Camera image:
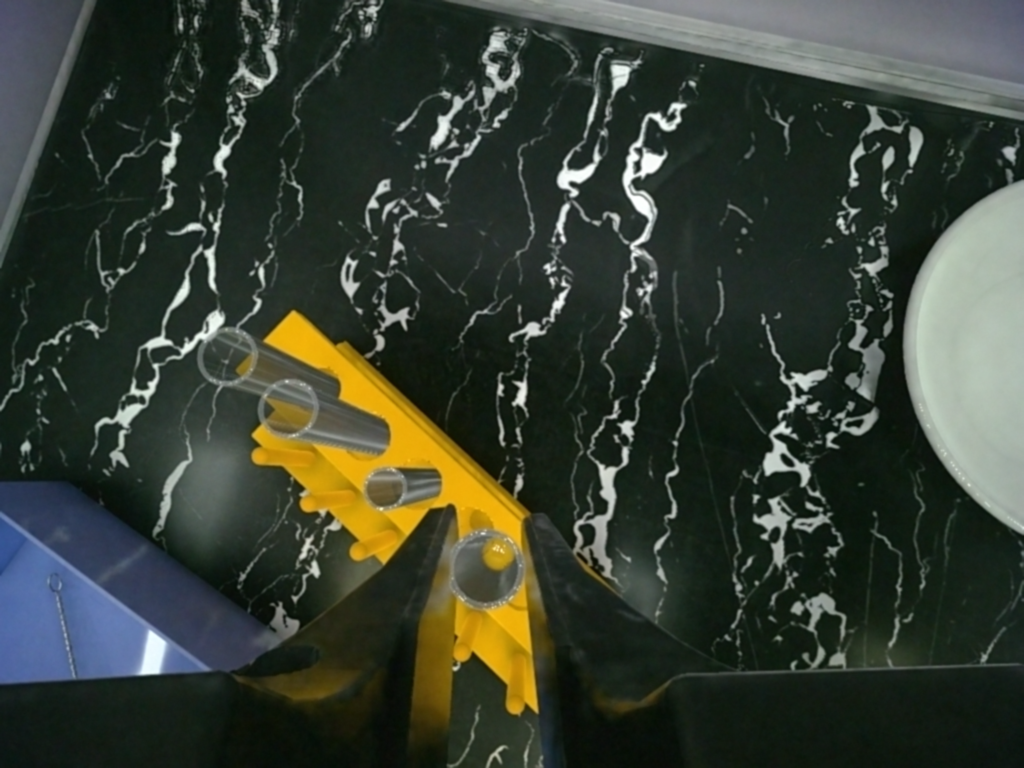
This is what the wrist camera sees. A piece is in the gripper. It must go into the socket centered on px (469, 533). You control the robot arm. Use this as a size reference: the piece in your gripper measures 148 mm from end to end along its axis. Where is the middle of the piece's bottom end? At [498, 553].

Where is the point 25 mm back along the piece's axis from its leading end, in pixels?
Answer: [497, 554]
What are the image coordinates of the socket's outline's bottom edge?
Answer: [469, 559]
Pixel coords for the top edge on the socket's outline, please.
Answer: [469, 507]
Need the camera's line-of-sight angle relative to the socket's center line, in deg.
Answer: 7°
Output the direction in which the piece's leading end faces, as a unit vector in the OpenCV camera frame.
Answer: [0.00, 0.23, 0.97]
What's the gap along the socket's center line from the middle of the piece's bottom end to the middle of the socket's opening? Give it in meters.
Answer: Can't tell exactly from nearly end-on: probably 0.0030 to 0.0330 m. A look from the side would help.
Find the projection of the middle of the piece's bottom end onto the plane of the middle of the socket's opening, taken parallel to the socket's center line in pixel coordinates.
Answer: [500, 549]
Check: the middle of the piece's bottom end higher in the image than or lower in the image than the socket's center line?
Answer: lower
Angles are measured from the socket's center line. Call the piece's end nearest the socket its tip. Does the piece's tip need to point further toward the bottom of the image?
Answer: No
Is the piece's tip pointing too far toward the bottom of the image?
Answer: Yes
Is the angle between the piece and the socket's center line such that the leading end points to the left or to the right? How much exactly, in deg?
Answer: left, 2°
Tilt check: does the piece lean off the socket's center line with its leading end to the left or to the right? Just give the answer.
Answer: left
